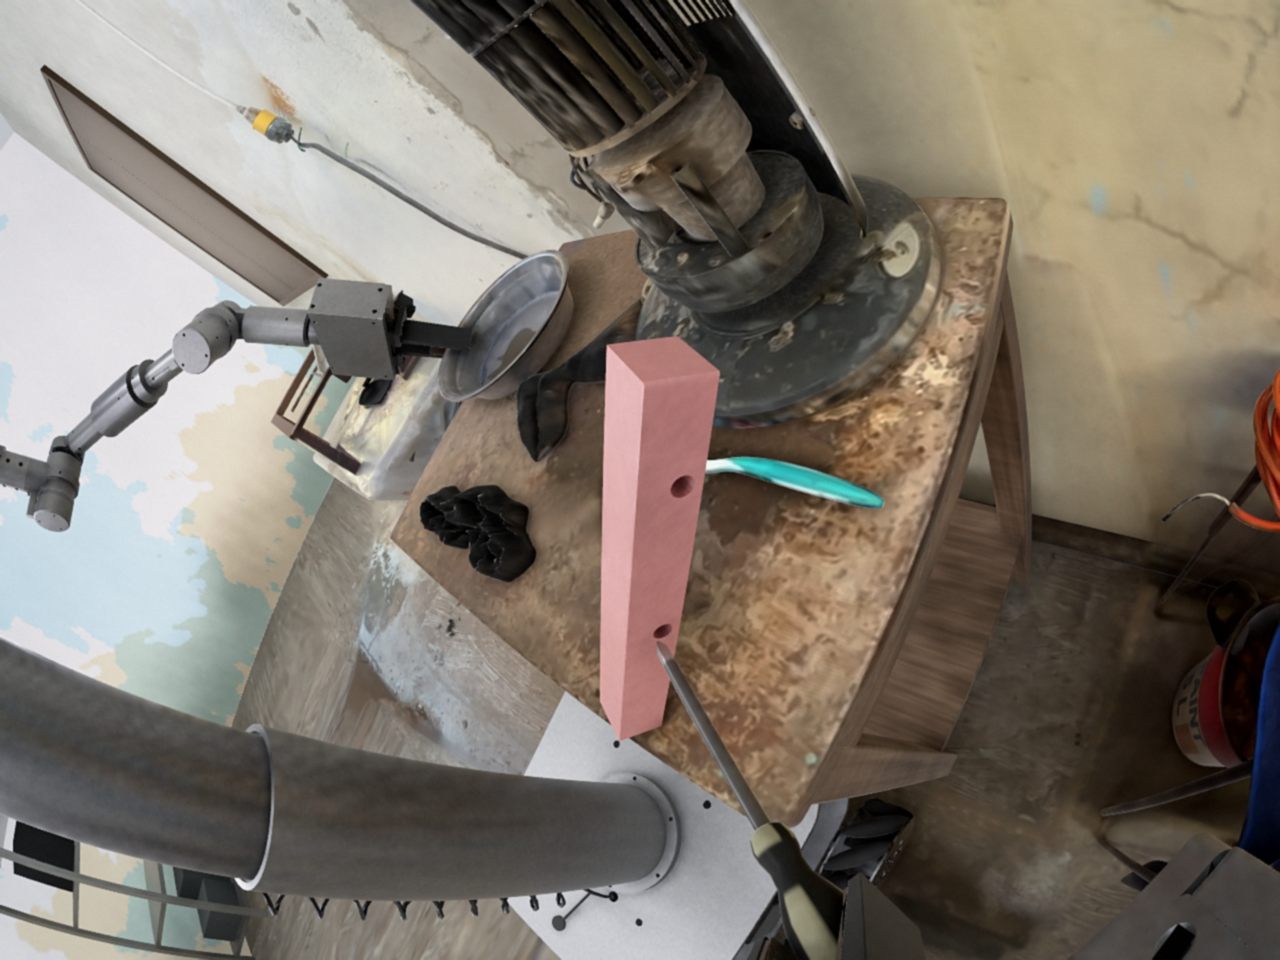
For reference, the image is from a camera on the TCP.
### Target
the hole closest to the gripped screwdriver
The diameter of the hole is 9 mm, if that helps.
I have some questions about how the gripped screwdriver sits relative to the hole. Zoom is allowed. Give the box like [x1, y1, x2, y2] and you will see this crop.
[600, 600, 710, 710]
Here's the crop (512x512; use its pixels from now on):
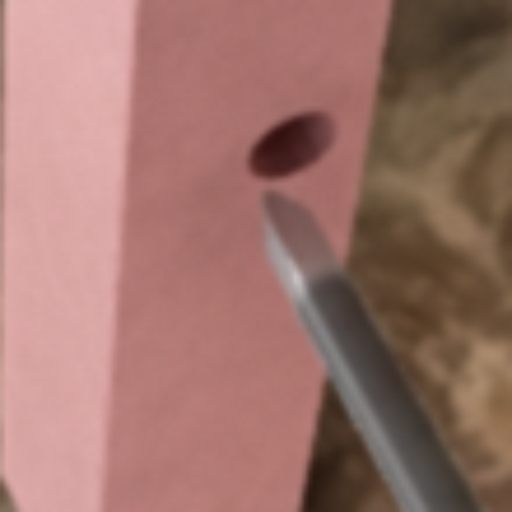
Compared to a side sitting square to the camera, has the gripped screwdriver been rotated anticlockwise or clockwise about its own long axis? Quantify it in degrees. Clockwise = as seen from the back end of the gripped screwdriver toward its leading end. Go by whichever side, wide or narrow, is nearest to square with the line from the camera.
Unclear from this view: probably between 43.0° clockwise and 8.0° clockwise. I'd look again from closer, or from another side.
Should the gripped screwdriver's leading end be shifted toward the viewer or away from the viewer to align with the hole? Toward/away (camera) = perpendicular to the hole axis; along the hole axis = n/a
Away
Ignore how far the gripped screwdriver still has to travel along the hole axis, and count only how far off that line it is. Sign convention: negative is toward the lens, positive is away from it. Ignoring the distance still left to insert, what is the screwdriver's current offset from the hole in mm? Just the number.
-5
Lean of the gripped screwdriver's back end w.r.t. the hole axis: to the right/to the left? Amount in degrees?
Left, 0.9°
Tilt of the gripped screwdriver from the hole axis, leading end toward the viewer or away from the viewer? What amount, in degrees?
Away, 12.7°
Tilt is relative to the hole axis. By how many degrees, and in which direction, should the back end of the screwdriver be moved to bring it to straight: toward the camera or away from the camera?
12.7°, away from the camera
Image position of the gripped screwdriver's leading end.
(267, 193)
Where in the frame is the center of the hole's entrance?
(293, 146)
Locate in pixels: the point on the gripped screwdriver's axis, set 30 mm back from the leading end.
(401, 434)
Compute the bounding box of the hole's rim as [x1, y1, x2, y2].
[247, 112, 338, 179]
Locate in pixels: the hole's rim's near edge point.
(279, 122)
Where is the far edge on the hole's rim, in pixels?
(306, 168)
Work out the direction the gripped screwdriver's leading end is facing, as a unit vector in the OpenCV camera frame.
[-0.32, -0.42, 0.85]
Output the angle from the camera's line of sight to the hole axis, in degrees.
58.6°
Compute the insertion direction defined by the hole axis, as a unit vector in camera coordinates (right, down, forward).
[-0.41, -0.57, 0.71]
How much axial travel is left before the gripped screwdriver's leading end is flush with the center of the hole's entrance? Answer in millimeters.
6 mm
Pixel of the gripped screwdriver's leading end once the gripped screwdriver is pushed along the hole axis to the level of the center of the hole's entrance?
(237, 141)
